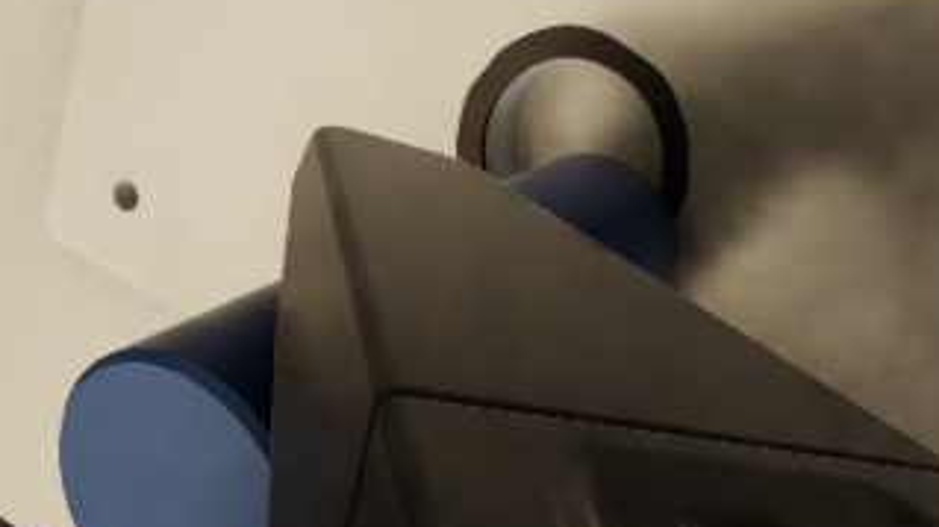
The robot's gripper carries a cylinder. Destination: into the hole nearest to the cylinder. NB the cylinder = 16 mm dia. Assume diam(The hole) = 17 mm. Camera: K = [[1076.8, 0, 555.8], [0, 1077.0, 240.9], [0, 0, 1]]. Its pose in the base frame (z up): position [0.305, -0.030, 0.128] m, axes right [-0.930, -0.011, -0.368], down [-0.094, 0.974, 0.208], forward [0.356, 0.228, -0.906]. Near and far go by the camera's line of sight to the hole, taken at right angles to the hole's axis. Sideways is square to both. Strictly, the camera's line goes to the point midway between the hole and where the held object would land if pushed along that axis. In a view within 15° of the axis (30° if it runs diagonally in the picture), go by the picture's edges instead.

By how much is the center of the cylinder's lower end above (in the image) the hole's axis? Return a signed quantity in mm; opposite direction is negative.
-7.7
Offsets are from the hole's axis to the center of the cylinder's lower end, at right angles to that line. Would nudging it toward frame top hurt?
No
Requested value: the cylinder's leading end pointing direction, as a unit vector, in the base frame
[-0.08, -0.06, -0.99]
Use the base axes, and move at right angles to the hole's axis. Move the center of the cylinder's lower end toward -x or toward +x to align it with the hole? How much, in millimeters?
+x, 3.0 mm
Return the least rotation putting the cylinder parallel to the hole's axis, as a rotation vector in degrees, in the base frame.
[4, -5, 0]
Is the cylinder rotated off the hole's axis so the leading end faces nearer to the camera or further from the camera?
Nearer
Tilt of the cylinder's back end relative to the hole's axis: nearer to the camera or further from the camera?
Further
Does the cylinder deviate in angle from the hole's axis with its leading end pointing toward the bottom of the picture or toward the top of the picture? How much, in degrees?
Up, 1°
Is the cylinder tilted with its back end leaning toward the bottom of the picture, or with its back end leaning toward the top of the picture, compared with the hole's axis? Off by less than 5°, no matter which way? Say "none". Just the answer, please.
none
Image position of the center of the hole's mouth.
(569, 156)
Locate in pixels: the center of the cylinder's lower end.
(593, 242)
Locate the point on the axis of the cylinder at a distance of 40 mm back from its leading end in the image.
(294, 432)
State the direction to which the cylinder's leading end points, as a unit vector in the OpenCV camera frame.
[0.44, -0.26, 0.86]
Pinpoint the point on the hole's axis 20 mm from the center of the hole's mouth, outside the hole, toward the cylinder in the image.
(468, 195)
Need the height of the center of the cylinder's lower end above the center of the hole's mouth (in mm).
1.5 mm
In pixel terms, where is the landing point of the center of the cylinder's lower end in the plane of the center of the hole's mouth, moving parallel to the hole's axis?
(599, 238)
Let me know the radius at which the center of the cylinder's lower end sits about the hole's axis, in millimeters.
7.7 mm
